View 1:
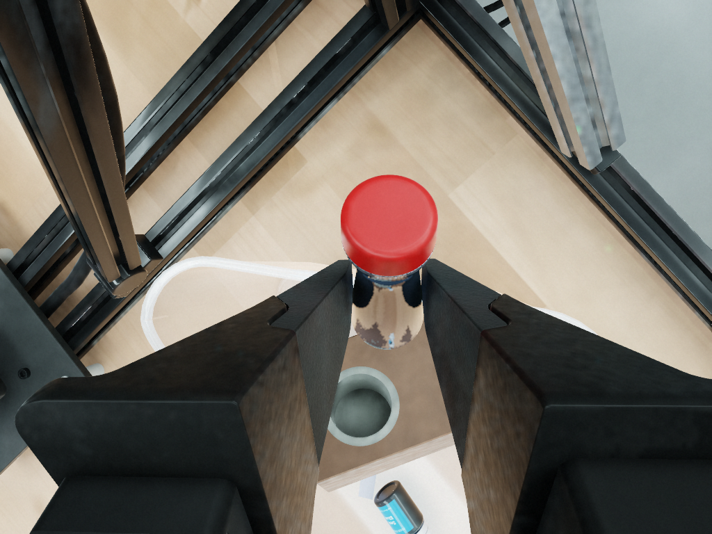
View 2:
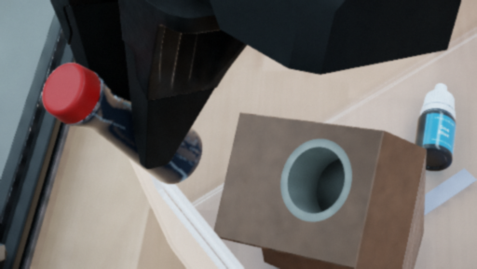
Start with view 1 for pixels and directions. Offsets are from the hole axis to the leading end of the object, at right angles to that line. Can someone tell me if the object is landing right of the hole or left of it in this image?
It's landing right of it.
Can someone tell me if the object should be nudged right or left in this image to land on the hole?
It should be nudged left.
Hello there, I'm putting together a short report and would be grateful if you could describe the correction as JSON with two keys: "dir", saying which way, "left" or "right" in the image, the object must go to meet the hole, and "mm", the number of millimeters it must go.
{"dir": "left", "mm": 14.1}
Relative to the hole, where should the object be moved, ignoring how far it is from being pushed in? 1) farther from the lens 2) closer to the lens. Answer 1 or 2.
2
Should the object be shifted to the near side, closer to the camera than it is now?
Yes
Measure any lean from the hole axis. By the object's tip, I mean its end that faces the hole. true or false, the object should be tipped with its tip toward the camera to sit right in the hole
true
